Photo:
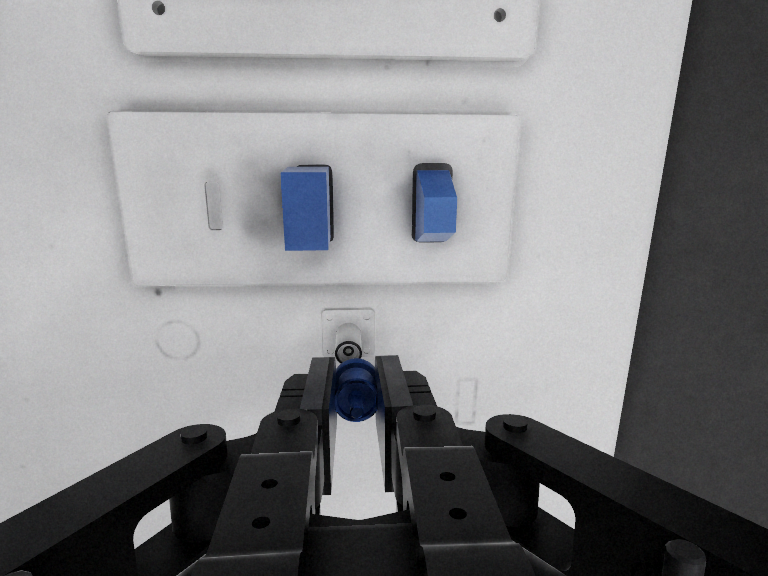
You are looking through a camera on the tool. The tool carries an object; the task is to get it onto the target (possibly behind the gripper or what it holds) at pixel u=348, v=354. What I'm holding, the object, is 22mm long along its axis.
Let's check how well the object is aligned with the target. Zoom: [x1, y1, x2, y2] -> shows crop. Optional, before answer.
[310, 310, 450, 450]
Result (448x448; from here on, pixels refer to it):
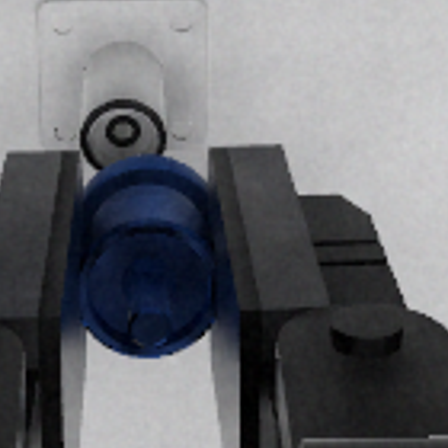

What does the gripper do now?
Tilt the object's back end 5° away from the camera, pivoting on its leading end. Move the object 2.2 mm left and 7.1 mm toward the camera. Then push it straight on.
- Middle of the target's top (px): (123, 141)
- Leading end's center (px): (146, 223)
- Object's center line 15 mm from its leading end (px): (147, 290)
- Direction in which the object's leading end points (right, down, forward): [-0.06, -0.22, 0.97]
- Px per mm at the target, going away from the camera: 9.4
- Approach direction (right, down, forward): [-0.06, -0.31, 0.95]
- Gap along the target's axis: 3.4 mm
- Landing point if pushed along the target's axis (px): (146, 206)
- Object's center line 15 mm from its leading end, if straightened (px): (149, 305)
